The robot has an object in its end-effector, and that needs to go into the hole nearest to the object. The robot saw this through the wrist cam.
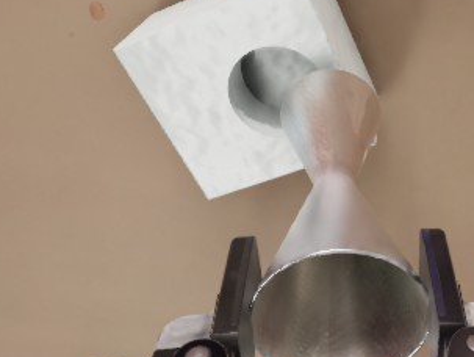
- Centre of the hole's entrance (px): [277, 93]
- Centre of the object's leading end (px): [331, 115]
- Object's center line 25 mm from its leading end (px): [332, 145]
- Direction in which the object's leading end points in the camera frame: [-0.05, -0.51, 0.86]
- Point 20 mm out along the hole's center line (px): [268, 114]
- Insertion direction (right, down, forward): [0.07, -0.51, 0.86]
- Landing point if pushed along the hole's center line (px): [333, 106]
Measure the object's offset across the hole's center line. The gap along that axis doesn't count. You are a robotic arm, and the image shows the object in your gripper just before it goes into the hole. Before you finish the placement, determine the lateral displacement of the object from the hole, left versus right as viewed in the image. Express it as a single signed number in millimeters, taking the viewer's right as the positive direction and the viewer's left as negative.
+24.4 mm
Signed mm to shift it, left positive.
24.4 mm
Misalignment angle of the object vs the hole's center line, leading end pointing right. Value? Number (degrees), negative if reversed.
-6
